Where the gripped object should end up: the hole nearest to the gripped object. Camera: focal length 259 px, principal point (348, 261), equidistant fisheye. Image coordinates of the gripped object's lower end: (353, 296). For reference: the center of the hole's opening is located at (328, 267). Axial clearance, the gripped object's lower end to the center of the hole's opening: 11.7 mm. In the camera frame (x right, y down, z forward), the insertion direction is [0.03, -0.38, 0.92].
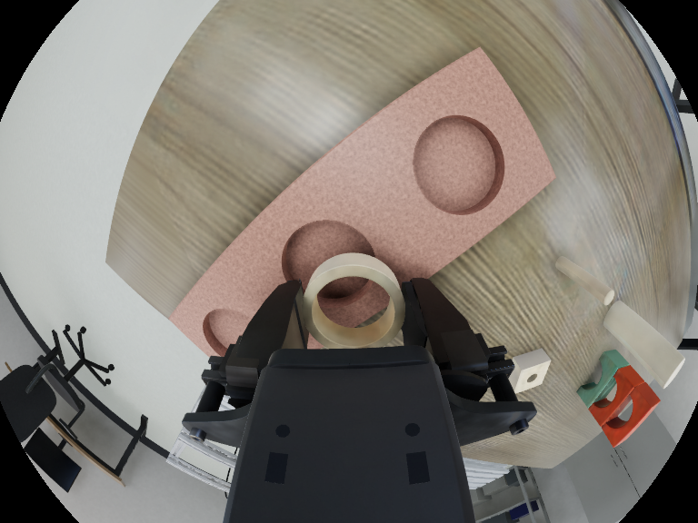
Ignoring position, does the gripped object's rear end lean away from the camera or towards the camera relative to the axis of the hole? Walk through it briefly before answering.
If it were straight, the gripped object would be seen about 30° from end-on
It's seen about 27° from end-on
Its rear end leans 30 - 27 = 3° towards the camera, so its leading end points away from the camera
Answer: Towards
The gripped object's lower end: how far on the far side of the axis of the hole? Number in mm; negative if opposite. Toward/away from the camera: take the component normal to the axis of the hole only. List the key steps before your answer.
Leading end at (353, 296), hole at (328, 267)
Gap along the axis ≈ 11.7 mm
Pushed straight in, it lands at (354, 284)
Its miss has a component of 13.9 px away from the camera
Scale that way ≈ 1.92 px/mm
Offset = 13.9 / 1.92 = 7.2 mm
Answer: 7.2
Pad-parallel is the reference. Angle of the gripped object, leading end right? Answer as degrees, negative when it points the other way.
0
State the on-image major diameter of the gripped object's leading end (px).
92 px
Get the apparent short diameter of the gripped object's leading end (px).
82 px
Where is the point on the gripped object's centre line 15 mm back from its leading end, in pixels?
(353, 314)
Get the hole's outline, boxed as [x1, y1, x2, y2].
[281, 220, 376, 307]
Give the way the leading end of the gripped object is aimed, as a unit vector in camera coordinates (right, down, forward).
[0.02, -0.33, 0.94]
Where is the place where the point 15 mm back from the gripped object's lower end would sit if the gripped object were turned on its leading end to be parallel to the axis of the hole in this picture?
(353, 316)
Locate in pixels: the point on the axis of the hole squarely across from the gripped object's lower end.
(325, 278)
